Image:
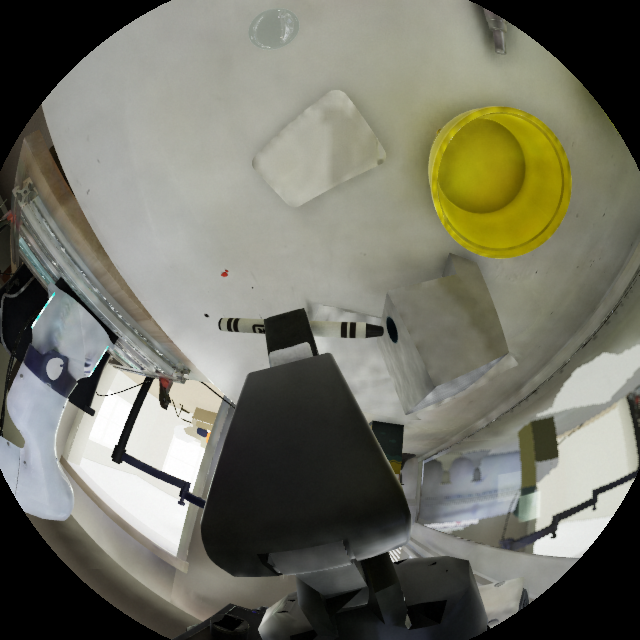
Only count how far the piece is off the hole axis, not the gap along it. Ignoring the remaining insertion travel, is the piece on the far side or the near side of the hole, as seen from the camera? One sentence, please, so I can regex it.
It is on the far side.
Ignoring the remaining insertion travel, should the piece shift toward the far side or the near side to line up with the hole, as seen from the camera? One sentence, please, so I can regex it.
It should shift toward the near side.
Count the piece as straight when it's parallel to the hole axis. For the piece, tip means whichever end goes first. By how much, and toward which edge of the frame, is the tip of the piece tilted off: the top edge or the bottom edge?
18° toward the bottom edge
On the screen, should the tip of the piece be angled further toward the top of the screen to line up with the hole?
Yes
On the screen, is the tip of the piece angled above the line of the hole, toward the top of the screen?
No
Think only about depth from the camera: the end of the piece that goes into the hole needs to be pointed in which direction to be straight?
Away from the camera
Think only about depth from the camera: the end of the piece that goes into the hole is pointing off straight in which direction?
Toward the camera
